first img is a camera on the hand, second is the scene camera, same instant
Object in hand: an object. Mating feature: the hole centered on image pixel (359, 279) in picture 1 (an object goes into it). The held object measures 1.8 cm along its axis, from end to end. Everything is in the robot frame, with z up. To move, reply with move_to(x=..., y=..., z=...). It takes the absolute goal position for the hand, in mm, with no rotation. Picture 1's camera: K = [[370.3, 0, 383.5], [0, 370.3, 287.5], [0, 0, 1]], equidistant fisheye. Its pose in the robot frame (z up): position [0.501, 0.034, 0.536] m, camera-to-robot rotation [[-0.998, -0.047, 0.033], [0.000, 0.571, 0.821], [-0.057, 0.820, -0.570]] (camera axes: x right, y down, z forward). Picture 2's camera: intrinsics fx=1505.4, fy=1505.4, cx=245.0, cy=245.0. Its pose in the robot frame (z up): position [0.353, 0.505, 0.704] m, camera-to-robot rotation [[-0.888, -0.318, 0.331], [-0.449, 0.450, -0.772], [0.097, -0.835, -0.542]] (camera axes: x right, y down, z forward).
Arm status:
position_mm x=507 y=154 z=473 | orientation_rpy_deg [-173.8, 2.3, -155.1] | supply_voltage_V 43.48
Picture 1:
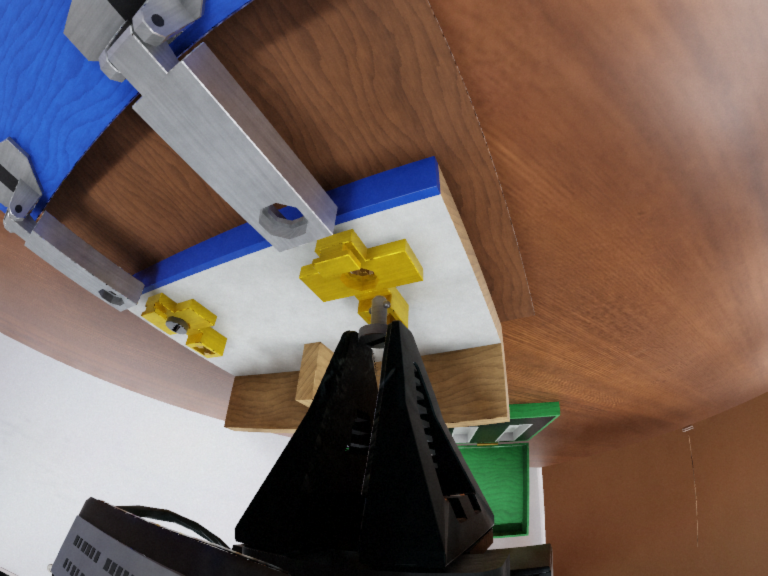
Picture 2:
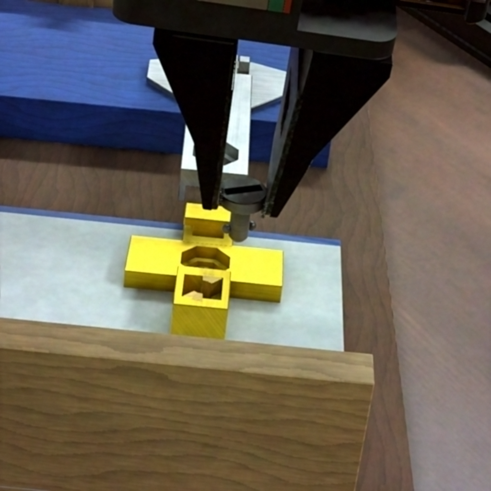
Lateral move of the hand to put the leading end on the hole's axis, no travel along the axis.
move_to(x=516, y=156, z=473)
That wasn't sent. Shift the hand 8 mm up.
move_to(x=507, y=154, z=481)
